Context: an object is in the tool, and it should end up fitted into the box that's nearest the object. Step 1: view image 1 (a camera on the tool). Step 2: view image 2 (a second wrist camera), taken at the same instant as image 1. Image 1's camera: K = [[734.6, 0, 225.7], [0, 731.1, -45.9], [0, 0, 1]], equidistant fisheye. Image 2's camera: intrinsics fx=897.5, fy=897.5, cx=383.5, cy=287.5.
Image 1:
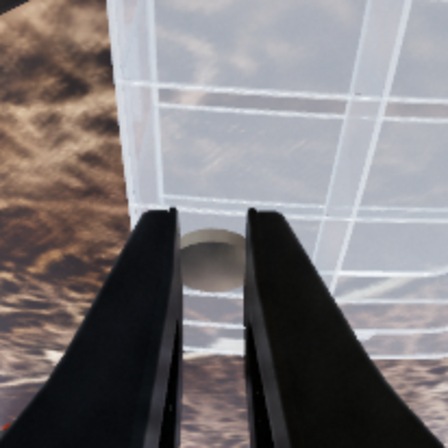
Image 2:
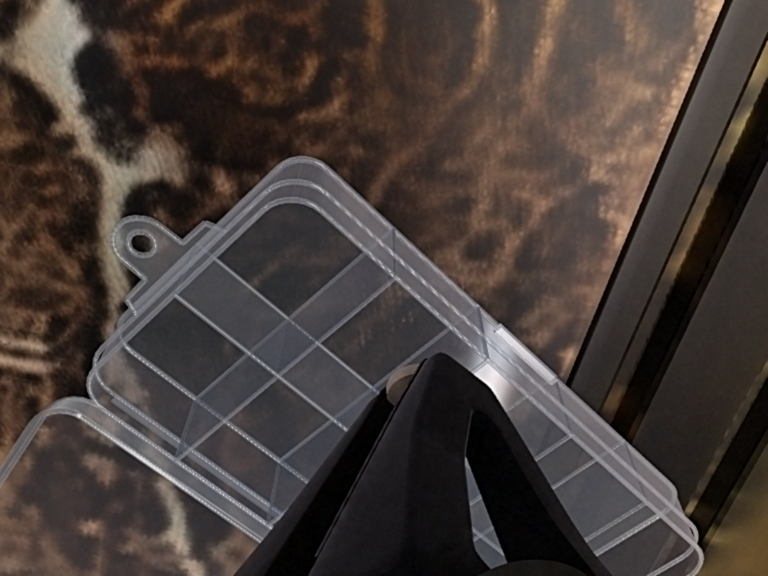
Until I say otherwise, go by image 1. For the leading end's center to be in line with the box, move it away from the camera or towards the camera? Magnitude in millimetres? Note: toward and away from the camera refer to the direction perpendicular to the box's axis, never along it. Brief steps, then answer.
Image 1: leading end at (213, 248), box at (246, 159)
Image 2: leading end at (418, 382), box at (469, 441)
Let g be the gap along the axis, d the offset away from image 1's camera, and s the offset to the right in image 1
s ≈ -3.4 mm
In image 1 it looks 13.5 mm out along the axis: 0.78 g + 0.63 d + 0.01 s = 13.5
In image 2 it looks -11.8 mm out along the axis: 0.65 g - 0.61 d + 0.44 s = -11.8
Solving: g = 2.0 mm, d = 19.0 mm
So: 19.0 mm towards

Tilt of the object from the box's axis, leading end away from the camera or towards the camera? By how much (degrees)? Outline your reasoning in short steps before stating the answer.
If it were straight, the object would be seen about 58° from end-on
It's seen about 50° from end-on
Its back end leans 58 - 50 = 8° towards the camera, so its leading end points away from the camera
So: 8° away

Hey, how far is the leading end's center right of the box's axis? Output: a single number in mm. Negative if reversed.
-3.4

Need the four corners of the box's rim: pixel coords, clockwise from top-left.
(121, 83), (381, 100), (350, 218), (134, 203)

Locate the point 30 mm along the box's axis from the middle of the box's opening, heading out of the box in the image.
(230, 380)

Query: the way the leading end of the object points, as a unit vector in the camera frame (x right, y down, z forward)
[0.00, -0.46, 0.89]

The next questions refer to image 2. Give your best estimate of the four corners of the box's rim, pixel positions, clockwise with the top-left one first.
(373, 448), (487, 363), (567, 434), (454, 512)

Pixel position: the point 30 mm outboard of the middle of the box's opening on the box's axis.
(482, 559)

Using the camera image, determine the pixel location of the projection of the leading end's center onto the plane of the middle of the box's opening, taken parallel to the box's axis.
(417, 376)

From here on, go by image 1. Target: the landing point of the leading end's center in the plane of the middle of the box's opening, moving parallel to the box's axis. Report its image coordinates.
(214, 237)

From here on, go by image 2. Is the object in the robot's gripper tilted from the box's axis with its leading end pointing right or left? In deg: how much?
2° left
